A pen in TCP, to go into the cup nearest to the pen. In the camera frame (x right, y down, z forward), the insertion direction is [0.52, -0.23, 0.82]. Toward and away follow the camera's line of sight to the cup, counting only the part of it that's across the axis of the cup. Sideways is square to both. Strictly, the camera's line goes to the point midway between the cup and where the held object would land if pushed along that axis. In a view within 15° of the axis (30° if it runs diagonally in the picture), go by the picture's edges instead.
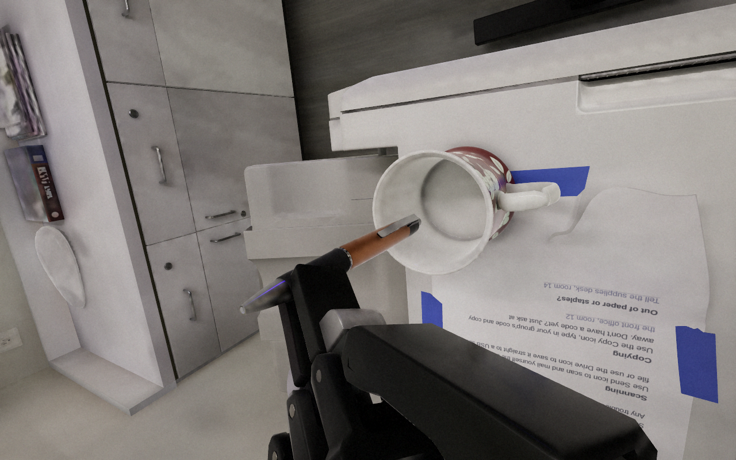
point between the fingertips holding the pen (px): [311, 283]
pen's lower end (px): [417, 221]
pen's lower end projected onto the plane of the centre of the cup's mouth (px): [434, 212]
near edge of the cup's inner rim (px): [481, 185]
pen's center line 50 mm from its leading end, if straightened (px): [379, 241]
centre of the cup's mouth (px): [427, 214]
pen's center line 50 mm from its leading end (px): [379, 241]
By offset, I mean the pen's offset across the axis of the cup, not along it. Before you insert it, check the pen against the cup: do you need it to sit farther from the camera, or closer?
Farther
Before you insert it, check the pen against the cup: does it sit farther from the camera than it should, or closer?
Closer
